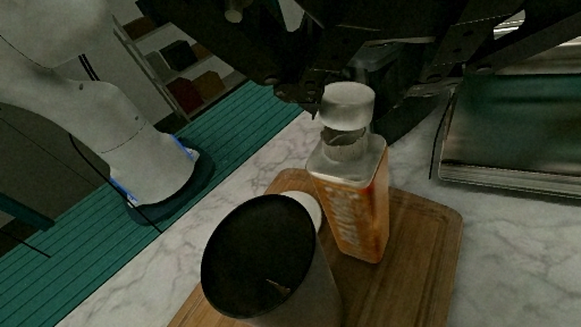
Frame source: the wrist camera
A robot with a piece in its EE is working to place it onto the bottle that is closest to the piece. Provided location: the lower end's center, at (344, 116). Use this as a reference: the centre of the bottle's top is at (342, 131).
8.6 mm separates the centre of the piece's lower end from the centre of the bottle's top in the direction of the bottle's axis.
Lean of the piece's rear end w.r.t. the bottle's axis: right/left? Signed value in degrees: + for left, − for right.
-14

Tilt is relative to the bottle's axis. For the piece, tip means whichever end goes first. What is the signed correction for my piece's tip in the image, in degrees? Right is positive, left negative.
14°

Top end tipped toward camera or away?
away

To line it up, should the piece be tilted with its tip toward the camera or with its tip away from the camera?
Tilt it 3° with its tip away from the camera.

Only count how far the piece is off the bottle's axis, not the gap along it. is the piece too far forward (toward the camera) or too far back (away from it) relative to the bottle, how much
too far back, 6.9 mm

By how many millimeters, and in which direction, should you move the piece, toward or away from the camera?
6.9 mm toward the camera
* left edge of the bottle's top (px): (319, 136)
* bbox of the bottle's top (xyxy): [320, 117, 366, 146]
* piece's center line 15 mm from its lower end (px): (346, 99)
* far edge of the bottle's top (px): (339, 118)
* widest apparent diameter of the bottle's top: 46 px
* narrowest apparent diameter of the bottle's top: 28 px
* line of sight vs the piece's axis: 59°
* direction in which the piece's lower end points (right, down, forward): [0.06, 0.74, 0.67]
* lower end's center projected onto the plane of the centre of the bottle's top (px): (346, 125)
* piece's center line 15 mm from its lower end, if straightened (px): (341, 100)
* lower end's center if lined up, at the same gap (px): (340, 122)
